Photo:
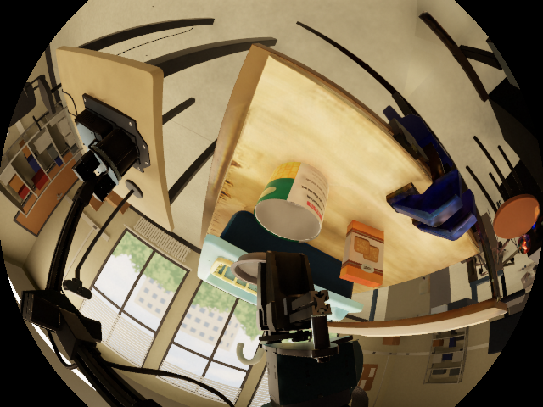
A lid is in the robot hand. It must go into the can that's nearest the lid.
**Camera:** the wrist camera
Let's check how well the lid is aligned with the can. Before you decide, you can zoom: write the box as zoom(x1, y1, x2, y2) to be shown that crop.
zoom(220, 180, 380, 340)
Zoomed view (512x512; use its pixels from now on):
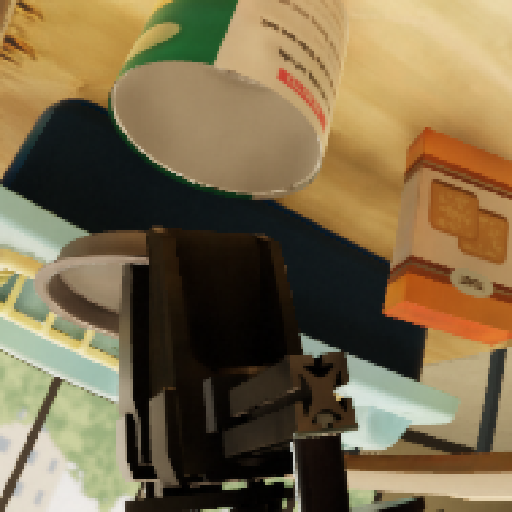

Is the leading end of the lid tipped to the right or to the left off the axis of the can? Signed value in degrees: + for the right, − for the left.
-11

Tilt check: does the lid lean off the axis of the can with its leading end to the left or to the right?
left

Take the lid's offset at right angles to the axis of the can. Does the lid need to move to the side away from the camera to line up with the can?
No

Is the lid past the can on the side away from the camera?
Yes

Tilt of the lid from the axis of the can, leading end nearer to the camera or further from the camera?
further
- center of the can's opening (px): (214, 134)
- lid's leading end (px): (164, 281)
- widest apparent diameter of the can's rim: 214 px
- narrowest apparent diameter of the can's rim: 118 px
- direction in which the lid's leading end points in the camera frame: [0.14, -0.73, 0.67]
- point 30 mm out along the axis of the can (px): (181, 222)
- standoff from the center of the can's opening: 45.6 mm
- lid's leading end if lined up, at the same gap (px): (161, 273)
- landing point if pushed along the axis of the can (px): (215, 144)
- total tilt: 12 degrees
